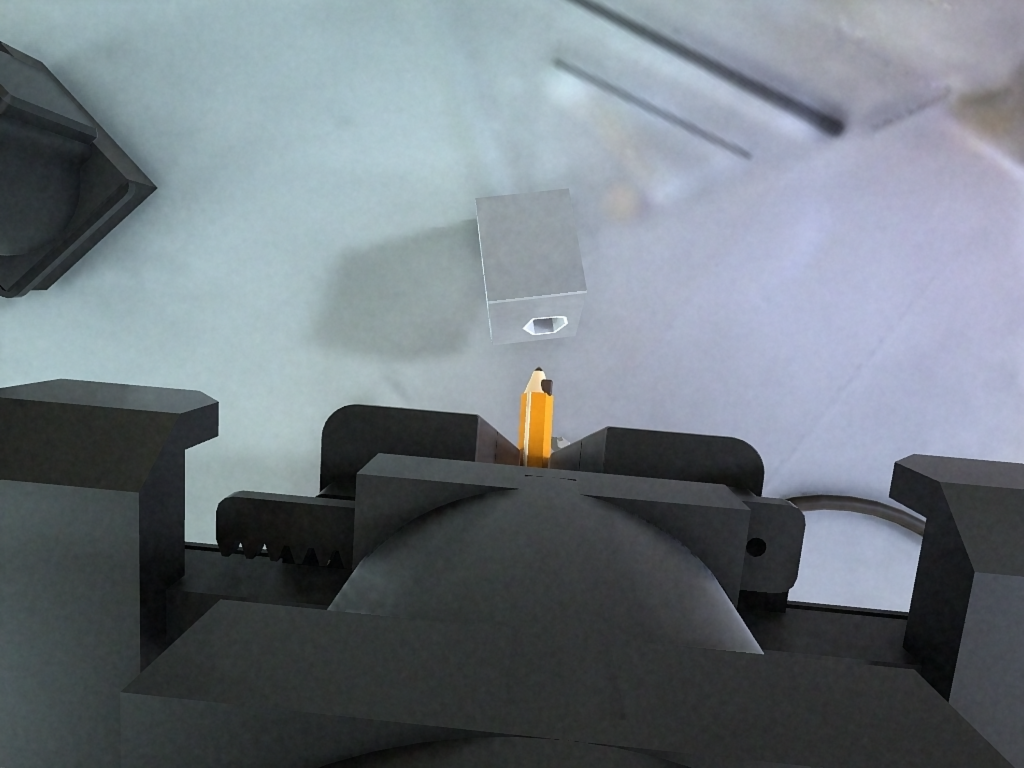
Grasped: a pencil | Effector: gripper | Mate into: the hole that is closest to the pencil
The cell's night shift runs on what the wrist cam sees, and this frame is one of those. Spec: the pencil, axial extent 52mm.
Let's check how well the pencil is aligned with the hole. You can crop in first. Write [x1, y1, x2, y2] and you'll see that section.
[400, 280, 610, 490]
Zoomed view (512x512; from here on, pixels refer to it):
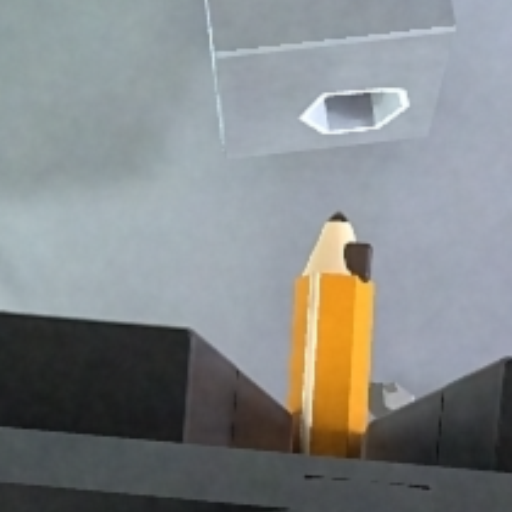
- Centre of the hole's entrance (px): (355, 110)
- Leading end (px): (339, 205)
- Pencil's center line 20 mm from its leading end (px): (330, 357)
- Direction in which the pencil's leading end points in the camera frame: [0.07, -0.97, 0.22]
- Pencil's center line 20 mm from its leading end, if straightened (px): (360, 353)
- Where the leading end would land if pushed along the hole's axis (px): (324, 100)
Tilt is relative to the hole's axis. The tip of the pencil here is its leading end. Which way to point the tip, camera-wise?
Away from the camera.
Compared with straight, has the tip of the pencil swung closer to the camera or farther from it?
closer
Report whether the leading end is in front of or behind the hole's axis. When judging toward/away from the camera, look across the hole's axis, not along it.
In front
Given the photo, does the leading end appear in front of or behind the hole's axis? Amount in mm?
5.0 mm in front
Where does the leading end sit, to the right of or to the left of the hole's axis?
Left
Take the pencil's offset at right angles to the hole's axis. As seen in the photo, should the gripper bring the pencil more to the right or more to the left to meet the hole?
It should bring it more to the right.
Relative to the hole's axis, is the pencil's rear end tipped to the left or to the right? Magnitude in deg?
11 degrees left
